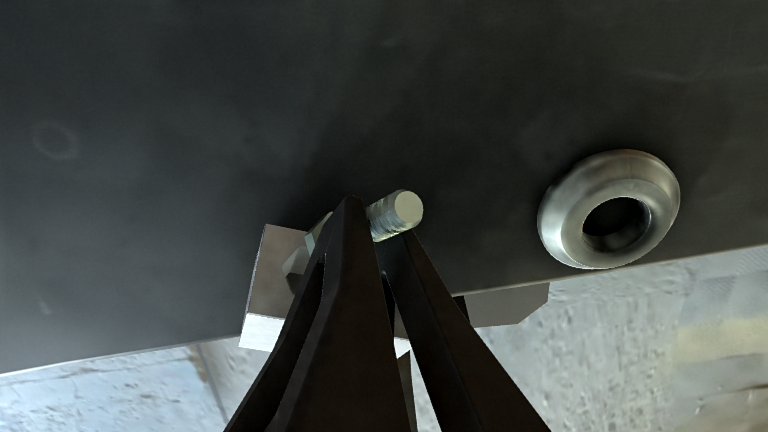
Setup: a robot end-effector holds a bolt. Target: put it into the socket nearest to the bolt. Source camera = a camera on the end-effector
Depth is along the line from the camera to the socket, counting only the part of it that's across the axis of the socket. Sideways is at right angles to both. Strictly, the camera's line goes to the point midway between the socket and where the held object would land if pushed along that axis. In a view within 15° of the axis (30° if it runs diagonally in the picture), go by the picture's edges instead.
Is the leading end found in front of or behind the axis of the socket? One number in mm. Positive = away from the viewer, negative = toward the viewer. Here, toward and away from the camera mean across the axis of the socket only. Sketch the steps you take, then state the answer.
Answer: Leading end at [330, 245], socket at [311, 272]
Gap along the axis ≈ 13.8 mm
Pushed straight in, it lands at [321, 262]
Its miss has a component of 12.6 px away from the viewer
Scale that way ≈ 3.24 px/mm
Offset = 12.6 / 3.24 = 3.9 mm
Answer: 3.9
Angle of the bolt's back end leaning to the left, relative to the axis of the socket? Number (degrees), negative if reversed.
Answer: -14
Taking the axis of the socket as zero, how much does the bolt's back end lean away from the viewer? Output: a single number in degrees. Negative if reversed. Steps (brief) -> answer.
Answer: Leading end at [330, 245]
30 mm back along its center line: [380, 220]
If it were straight, that would be at [356, 194]
The difference has a component of 9.8 px toward the viewer
At about 3.86 px/mm, that's 9.8 / 3.86 = 2.5 mm
Its back end leans asin(2.5 / 30) = 5° that way, so its leading end points away from the viewer
Answer: -5
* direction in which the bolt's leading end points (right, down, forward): [-0.45, 0.22, 0.86]
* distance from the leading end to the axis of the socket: 4.1 mm
